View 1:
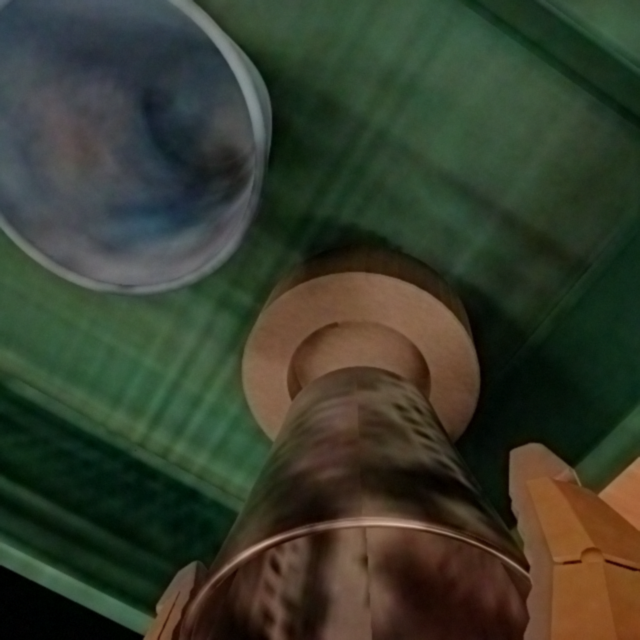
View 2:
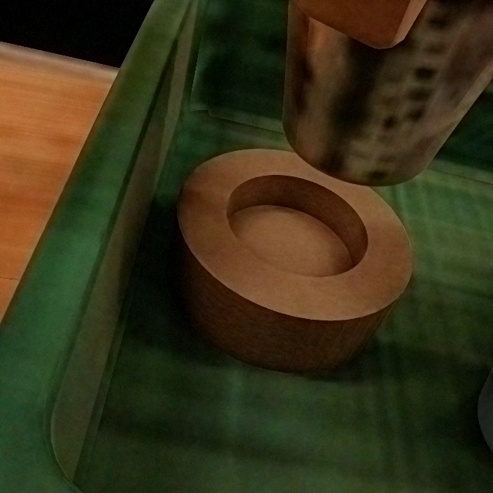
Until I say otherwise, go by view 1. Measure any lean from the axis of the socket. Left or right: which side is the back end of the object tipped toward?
Right
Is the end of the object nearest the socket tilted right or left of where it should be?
left
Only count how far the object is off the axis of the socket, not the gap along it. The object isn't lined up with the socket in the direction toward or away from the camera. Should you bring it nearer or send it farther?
Farther
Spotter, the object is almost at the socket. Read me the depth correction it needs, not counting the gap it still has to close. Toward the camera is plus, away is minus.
-13.2 mm
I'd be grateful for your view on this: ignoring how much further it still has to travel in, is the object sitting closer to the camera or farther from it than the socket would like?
closer
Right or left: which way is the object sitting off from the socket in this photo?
right
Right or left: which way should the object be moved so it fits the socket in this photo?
left
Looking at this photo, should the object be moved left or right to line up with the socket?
It should be moved left.
